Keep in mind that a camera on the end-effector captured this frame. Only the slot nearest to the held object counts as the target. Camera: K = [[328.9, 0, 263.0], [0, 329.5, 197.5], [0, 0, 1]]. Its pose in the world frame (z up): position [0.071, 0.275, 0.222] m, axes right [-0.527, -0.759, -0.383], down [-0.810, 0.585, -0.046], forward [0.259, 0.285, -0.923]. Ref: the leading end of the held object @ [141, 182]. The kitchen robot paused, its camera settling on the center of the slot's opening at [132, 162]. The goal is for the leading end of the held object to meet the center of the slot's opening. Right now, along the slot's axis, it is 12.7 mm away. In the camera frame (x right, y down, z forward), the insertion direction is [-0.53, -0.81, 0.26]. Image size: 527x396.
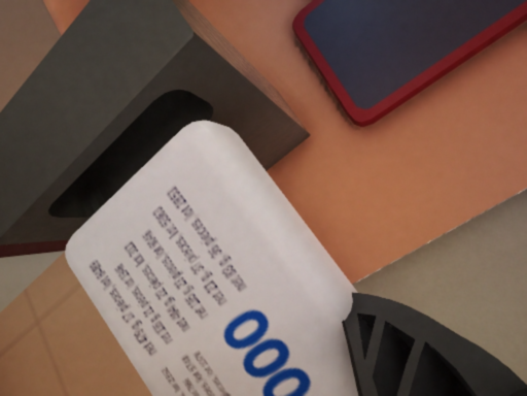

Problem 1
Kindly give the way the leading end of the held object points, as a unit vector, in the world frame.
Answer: [0.99, 0.02, 0.16]
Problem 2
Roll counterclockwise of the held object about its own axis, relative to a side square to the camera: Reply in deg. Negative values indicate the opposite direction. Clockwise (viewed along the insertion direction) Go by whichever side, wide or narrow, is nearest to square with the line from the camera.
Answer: 31.6
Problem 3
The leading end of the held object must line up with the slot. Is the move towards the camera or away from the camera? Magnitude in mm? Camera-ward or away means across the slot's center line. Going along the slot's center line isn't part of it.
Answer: Away, 8 mm
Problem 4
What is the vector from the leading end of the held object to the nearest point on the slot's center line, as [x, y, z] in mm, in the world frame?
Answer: [0.0, 4.2, -6.7]
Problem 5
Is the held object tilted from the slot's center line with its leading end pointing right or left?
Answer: Left
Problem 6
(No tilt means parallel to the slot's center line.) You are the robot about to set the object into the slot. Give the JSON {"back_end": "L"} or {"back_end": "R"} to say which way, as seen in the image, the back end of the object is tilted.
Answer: {"back_end": "R"}
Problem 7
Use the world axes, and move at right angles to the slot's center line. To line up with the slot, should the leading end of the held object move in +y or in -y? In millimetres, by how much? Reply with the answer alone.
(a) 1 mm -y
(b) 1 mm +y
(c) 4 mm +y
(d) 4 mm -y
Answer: c
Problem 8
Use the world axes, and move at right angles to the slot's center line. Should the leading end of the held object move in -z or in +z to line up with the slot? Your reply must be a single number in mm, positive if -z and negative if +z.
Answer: 7
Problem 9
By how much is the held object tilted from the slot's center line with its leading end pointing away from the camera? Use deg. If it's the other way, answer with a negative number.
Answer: -6.9
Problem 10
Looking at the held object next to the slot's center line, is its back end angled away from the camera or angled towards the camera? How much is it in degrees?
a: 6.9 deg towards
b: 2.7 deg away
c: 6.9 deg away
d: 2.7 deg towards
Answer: c
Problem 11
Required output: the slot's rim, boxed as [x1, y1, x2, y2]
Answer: [48, 89, 212, 217]
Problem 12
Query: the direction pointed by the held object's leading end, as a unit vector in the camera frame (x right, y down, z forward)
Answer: [-0.60, -0.79, 0.12]
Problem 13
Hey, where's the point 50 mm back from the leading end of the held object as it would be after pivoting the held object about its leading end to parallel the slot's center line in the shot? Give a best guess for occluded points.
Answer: [216, 321]
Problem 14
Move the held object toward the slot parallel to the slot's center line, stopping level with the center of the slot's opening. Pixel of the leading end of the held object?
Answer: [125, 151]
